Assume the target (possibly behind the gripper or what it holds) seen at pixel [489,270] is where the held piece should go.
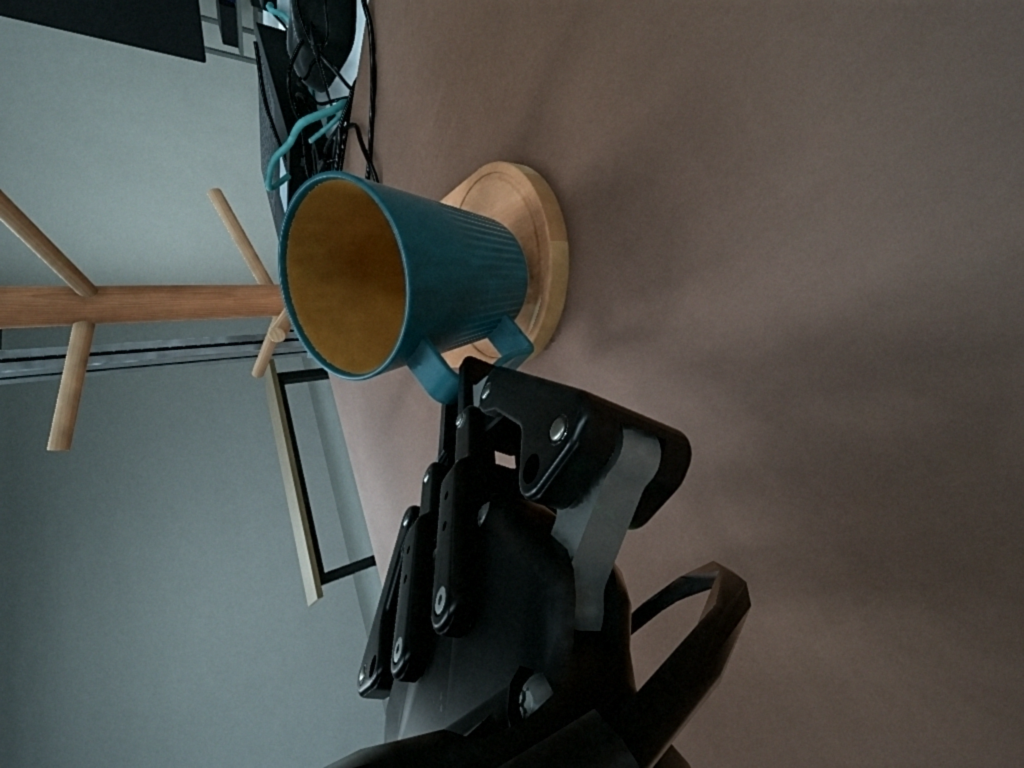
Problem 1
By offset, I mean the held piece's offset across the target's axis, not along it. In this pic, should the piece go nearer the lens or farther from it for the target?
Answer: Farther
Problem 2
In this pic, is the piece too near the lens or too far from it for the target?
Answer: Too near
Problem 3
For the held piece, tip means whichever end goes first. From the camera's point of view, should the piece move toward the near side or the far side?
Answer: Toward the far side.
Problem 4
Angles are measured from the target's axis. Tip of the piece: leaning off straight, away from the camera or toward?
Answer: Away
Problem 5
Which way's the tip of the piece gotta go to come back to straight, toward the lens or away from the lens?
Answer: Toward
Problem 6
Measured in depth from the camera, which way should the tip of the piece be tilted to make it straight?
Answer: Toward the camera
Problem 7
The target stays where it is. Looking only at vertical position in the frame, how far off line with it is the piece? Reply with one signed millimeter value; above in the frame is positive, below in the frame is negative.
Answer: -6 mm
